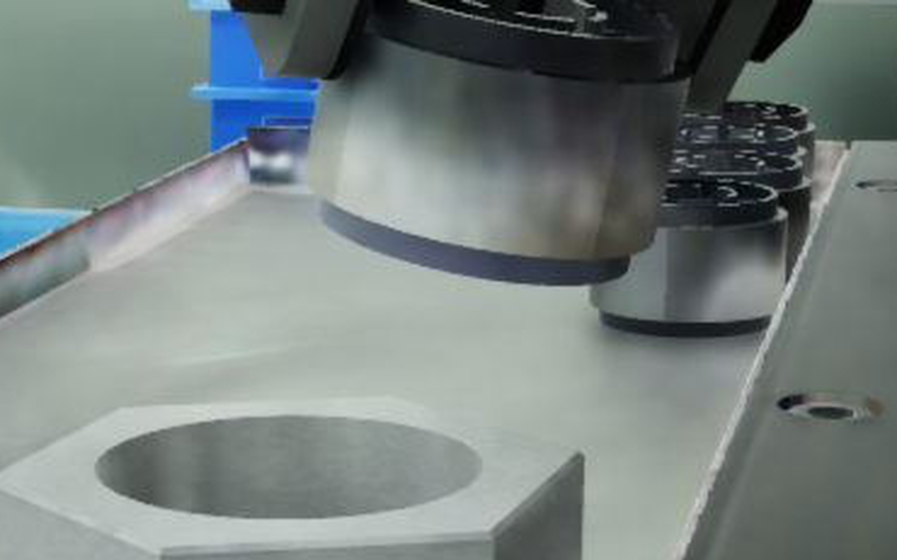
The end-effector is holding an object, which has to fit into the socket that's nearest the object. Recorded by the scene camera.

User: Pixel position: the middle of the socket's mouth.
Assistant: (288, 463)

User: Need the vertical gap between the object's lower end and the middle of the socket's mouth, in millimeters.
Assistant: 19

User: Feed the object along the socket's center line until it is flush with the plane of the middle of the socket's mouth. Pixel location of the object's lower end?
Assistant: (470, 421)

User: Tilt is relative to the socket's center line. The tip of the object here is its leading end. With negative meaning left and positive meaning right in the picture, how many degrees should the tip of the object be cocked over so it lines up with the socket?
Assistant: 10°

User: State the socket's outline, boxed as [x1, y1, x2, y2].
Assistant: [94, 415, 481, 519]

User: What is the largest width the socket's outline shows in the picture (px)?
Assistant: 388

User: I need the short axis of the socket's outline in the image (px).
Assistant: 104

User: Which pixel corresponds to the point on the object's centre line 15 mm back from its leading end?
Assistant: (501, 90)

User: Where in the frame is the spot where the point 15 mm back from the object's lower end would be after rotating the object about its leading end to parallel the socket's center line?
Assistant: (474, 86)

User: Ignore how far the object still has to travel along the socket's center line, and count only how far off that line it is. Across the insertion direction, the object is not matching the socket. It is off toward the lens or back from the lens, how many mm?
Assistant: Back from the lens, 16 mm.

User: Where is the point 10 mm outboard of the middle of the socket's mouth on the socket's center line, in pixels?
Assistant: (287, 363)

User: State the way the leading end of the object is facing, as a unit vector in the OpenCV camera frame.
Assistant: [-0.16, 0.92, 0.35]

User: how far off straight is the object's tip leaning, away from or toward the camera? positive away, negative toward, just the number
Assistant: +4°
